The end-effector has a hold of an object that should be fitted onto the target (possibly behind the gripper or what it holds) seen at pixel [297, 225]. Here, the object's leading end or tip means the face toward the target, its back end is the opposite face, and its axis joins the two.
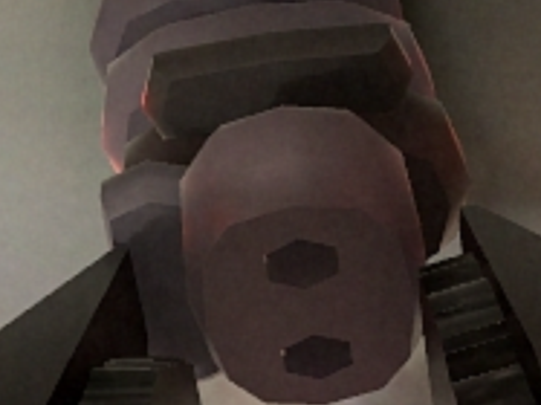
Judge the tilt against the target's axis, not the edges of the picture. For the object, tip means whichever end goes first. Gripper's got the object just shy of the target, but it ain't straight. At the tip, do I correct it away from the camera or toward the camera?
Away

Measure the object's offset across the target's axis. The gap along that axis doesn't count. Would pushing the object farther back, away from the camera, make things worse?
No

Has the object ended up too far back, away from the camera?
No

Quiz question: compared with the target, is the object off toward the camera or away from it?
Toward it
